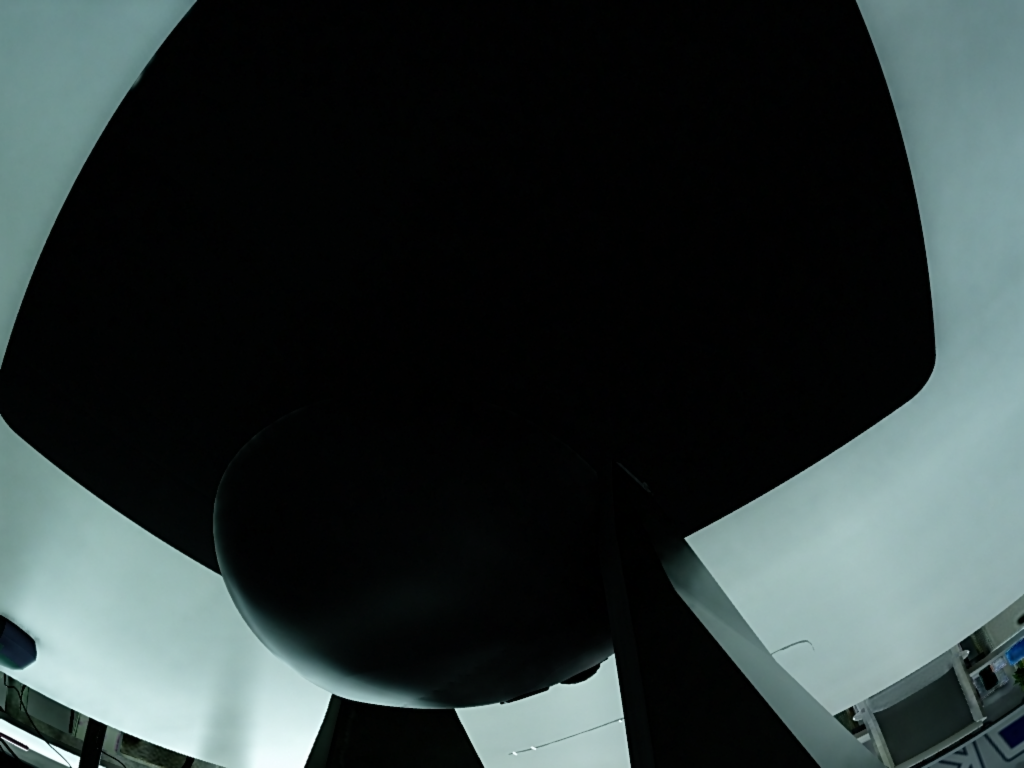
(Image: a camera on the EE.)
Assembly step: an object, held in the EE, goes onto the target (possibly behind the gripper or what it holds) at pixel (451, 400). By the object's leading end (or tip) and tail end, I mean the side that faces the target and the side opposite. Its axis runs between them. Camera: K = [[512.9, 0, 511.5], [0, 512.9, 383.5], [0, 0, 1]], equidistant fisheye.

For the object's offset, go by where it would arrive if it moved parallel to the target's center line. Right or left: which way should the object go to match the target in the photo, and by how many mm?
Left, 3.2 mm

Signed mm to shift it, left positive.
3.2 mm

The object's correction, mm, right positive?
-3.2 mm

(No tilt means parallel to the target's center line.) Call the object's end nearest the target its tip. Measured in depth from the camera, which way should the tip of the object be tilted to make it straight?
Away from the camera

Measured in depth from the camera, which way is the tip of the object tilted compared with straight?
Toward the camera

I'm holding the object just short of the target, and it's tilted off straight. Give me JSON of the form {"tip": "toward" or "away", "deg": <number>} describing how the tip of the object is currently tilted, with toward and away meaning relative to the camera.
{"tip": "toward", "deg": 8}

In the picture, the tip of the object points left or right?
left

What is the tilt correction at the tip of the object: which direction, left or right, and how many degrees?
Right, 6°

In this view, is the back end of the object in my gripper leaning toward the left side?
No

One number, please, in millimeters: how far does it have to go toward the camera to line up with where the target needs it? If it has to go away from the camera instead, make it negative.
+5.2 mm

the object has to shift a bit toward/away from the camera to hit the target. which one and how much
toward, 5.2 mm
